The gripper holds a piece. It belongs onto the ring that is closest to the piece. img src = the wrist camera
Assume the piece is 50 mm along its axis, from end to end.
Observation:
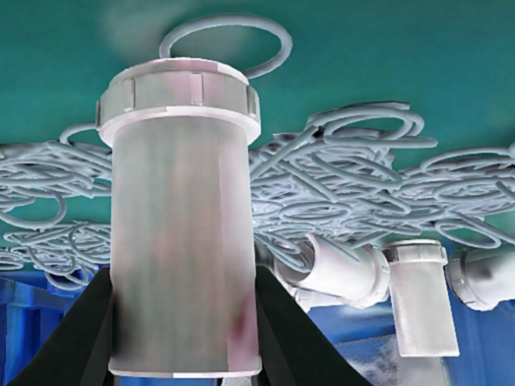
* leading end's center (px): (178, 86)
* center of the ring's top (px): (225, 54)
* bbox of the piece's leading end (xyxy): [108, 55, 248, 110]
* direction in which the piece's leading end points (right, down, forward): [0.00, -0.94, 0.35]
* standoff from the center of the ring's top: 3.3 mm
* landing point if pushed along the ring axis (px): (177, 70)

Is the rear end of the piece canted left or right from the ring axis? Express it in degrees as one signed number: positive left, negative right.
0

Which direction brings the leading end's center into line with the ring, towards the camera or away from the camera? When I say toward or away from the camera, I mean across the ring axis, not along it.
towards

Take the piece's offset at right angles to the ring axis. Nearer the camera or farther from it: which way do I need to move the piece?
Nearer the camera.

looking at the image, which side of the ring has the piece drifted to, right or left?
left

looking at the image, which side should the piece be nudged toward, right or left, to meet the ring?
right

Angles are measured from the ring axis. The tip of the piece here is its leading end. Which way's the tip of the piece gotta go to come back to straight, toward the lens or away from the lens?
Away
